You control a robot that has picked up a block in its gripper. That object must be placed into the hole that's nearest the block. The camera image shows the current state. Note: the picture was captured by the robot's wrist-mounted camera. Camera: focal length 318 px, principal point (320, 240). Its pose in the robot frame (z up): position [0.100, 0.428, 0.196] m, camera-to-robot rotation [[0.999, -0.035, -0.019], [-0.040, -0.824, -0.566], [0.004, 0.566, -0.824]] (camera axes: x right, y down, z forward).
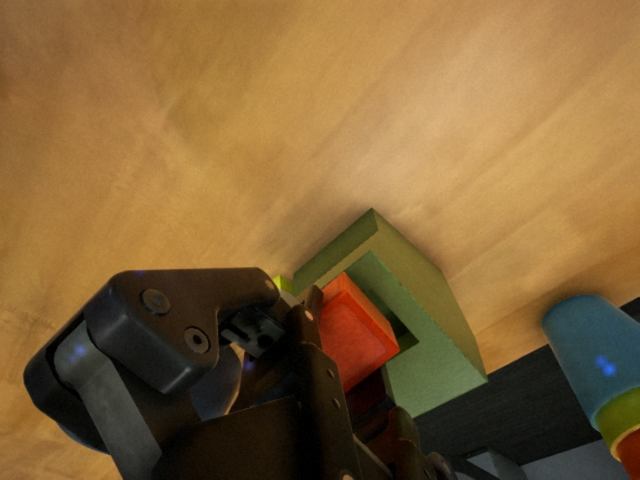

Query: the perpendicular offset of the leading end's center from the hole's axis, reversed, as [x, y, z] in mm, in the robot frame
[13.0, -10.8, 7.4]
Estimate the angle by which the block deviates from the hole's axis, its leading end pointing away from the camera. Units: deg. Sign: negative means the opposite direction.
+11
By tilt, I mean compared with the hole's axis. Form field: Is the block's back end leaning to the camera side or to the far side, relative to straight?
The back end leans 11° to the camera side.
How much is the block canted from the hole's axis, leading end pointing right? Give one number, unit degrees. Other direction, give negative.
-12
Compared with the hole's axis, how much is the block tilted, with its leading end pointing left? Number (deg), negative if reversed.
+12
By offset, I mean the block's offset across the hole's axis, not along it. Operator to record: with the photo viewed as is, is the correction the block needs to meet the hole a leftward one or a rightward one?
Rightward
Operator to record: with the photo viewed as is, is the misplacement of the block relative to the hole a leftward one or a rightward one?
Leftward
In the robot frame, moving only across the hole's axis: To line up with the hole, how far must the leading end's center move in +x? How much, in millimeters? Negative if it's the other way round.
+13.0
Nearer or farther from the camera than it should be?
nearer
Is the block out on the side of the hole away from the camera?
No
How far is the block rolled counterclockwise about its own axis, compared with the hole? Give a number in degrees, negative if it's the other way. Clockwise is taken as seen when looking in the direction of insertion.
-1
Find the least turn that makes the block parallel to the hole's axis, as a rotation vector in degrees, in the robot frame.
[7, -13, 6]
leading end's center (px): (339, 319)
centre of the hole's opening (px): (367, 333)
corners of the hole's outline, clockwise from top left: (319, 325), (371, 287), (420, 342), (364, 375)
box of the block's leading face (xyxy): [289, 270, 390, 365]
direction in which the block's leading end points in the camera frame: [0.04, -0.16, 0.99]
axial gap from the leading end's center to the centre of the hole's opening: 9.7 mm
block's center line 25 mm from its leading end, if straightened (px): (327, 347)
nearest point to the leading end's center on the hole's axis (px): (365, 343)
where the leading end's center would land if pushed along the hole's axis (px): (343, 310)
